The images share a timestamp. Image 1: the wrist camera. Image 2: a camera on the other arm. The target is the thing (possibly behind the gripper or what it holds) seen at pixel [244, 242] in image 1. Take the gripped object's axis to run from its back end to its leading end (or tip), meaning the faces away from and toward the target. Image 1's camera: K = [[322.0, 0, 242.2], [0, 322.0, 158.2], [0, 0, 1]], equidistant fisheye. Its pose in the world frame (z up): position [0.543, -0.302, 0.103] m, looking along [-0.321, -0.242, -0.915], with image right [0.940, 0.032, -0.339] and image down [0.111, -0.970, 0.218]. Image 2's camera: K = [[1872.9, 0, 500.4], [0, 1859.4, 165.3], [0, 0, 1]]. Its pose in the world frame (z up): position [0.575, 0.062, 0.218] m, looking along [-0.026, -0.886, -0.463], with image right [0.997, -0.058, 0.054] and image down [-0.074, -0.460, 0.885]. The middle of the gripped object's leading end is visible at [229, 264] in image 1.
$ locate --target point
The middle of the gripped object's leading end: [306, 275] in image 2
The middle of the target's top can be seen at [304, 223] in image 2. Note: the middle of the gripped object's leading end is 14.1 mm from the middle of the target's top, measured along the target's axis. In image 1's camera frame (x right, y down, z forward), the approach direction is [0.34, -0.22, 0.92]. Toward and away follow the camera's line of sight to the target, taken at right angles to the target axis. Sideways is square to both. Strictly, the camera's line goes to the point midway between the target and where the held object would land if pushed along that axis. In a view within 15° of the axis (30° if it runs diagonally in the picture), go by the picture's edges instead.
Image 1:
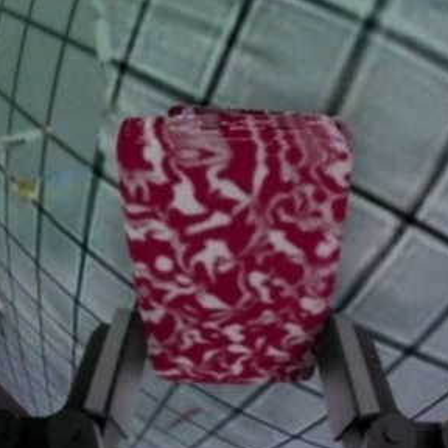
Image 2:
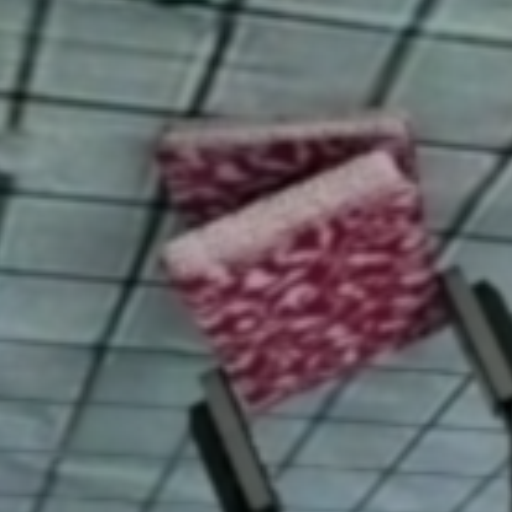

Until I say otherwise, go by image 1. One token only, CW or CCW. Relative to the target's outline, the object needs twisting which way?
CW
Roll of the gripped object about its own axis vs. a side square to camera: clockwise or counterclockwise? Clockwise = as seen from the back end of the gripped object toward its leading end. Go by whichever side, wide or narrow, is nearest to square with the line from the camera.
Counterclockwise
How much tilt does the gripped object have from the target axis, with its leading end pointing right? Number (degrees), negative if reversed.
-18
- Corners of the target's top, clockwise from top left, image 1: [166, 104], [349, 116], [312, 351], [177, 316]
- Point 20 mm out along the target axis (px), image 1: [220, 273]
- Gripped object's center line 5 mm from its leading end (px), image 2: [313, 291]
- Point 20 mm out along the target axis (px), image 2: [304, 296]
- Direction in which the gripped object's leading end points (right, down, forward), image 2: [-0.41, -0.79, 0.45]
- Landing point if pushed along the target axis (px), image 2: [305, 223]
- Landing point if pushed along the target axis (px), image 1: [245, 243]
